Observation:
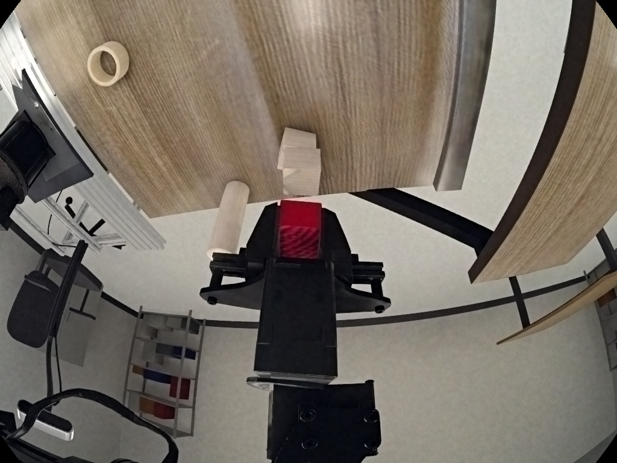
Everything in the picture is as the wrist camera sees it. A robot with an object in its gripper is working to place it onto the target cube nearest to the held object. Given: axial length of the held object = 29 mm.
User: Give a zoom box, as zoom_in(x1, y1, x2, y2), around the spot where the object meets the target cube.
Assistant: zoom_in(230, 120, 380, 270)
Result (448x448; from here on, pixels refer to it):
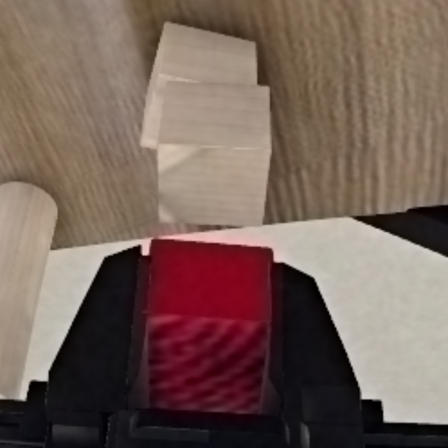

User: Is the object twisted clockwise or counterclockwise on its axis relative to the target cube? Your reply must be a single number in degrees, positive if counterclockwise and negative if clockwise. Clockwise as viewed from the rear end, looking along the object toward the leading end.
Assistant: -2

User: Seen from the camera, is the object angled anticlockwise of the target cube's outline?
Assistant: No

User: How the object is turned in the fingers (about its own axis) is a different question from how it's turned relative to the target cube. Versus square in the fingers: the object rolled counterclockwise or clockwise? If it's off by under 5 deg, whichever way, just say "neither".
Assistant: neither

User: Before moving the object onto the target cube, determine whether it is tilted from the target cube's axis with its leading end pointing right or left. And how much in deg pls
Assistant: 0 deg

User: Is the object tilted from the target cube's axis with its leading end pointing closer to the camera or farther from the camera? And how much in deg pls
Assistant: farther, 18 deg

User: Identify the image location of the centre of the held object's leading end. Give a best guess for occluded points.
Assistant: (207, 293)

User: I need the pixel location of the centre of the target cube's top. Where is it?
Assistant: (212, 188)

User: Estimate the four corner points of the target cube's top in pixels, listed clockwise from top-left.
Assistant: (156, 145), (272, 150), (262, 228), (158, 223)

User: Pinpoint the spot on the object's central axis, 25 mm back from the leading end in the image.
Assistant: (204, 358)

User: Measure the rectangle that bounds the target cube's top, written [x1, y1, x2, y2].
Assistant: [156, 145, 272, 228]

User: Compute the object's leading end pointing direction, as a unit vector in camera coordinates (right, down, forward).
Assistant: [-0.01, -0.60, 0.80]

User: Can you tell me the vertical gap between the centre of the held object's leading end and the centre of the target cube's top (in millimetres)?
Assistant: 36.8 mm

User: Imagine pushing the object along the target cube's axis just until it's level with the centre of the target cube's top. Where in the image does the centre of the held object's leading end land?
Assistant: (212, 188)

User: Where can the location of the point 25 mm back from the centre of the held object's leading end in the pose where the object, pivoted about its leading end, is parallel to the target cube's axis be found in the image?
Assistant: (203, 382)

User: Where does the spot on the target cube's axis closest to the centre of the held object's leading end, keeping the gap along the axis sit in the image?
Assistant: (207, 294)
